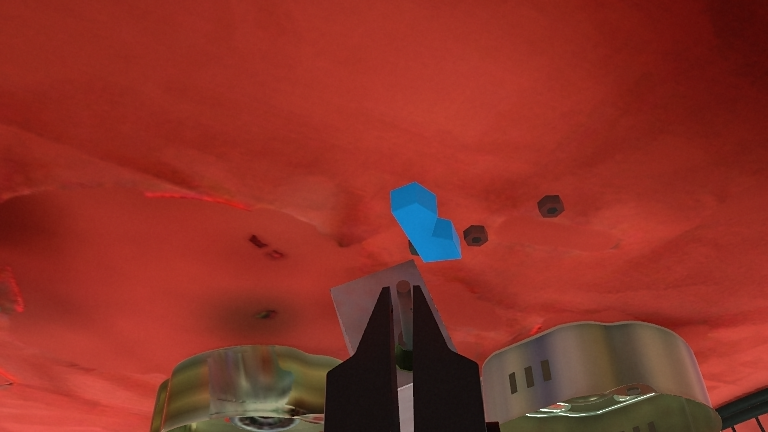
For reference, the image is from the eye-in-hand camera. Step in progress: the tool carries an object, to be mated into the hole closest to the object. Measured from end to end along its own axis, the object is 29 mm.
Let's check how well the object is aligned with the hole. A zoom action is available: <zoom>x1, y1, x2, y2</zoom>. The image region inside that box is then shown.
<zoom>370, 290, 500, 420</zoom>
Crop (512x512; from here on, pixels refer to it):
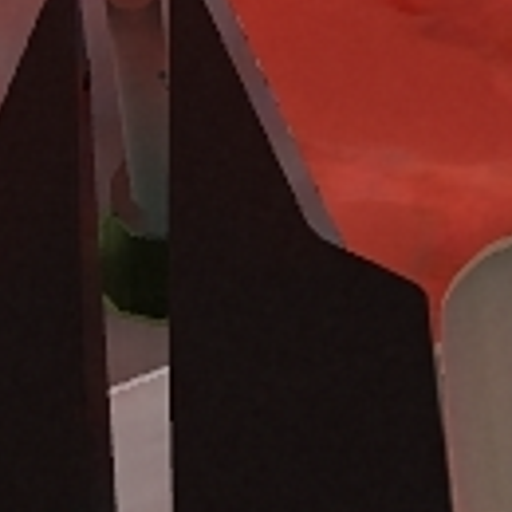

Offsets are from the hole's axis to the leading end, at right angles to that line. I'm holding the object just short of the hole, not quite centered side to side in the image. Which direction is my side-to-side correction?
Leftward.

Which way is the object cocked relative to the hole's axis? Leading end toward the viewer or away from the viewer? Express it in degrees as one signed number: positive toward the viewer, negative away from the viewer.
-1

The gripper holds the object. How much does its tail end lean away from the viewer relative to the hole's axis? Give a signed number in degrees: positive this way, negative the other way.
-1

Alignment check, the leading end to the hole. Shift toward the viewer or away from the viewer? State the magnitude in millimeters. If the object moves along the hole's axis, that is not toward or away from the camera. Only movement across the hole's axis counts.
Toward, 2 mm
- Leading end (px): (158, 207)
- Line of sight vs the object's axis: 27°
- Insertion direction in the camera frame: [0.10, 0.60, 0.79]
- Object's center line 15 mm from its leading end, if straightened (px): (140, 93)
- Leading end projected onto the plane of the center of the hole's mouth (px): (161, 223)
